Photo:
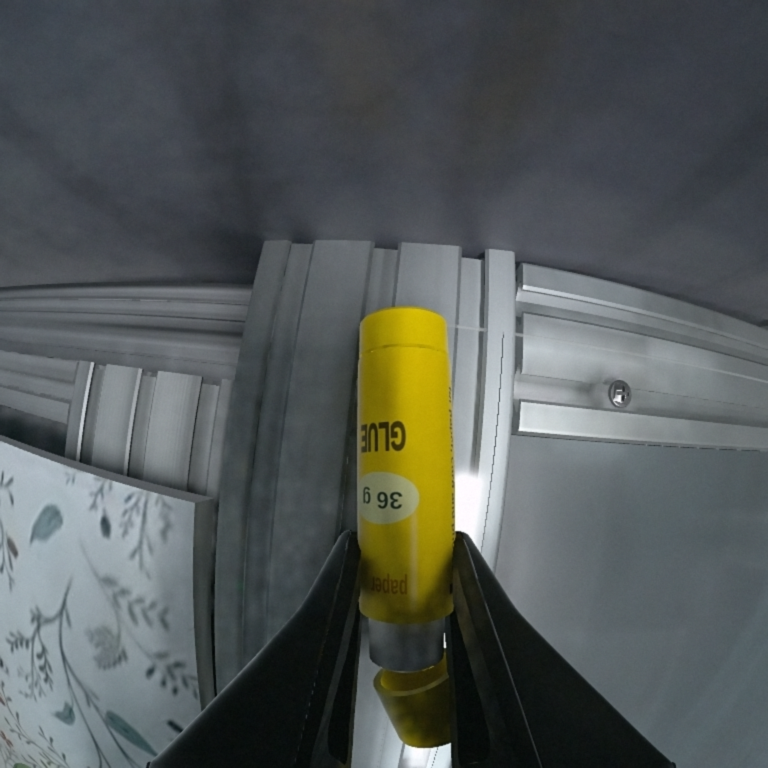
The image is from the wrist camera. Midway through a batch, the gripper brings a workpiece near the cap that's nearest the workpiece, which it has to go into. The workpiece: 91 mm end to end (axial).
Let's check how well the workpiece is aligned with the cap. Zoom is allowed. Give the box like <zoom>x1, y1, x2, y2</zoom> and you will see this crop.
<zoom>120, 280, 580, 740</zoom>
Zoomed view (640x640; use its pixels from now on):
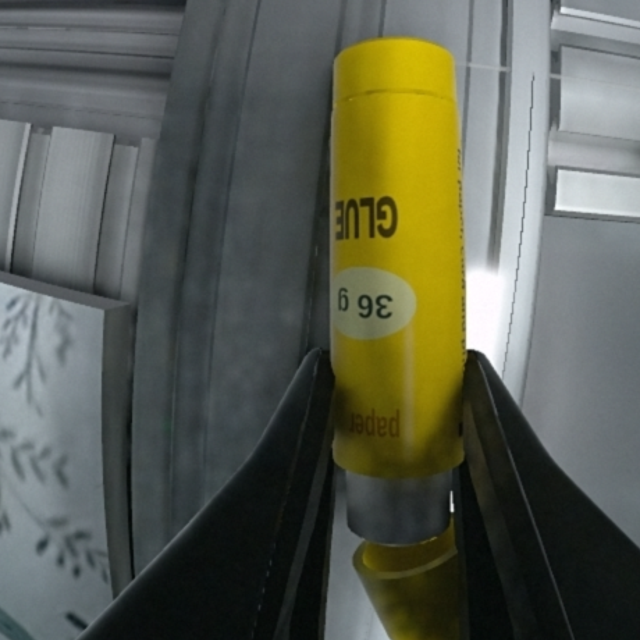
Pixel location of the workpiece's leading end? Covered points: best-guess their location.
(398, 525)
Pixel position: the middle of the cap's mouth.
(411, 542)
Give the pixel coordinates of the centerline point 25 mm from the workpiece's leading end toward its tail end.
(398, 407)
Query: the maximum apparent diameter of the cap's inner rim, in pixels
104
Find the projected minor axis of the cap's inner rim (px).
47
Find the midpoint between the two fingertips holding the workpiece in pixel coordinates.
(398, 377)
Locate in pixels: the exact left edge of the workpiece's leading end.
(346, 528)
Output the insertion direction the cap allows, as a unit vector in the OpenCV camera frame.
[0.34, 0.92, -0.22]
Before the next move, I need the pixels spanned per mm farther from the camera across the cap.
2.2
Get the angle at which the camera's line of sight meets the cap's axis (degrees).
61
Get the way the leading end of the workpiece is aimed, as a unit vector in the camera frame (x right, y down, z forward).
[0.01, 0.97, -0.24]
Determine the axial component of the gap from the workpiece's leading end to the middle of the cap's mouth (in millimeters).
8
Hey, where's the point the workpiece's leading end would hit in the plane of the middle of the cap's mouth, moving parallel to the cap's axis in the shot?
(411, 555)
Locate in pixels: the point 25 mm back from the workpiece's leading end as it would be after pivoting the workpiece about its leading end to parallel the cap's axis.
(353, 415)
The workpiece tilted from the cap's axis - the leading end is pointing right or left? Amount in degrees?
19 deg left
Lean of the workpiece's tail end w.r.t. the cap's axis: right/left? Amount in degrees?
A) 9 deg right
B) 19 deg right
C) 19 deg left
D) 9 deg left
B
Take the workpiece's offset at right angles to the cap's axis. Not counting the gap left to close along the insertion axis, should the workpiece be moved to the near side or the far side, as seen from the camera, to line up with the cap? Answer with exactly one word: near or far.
far
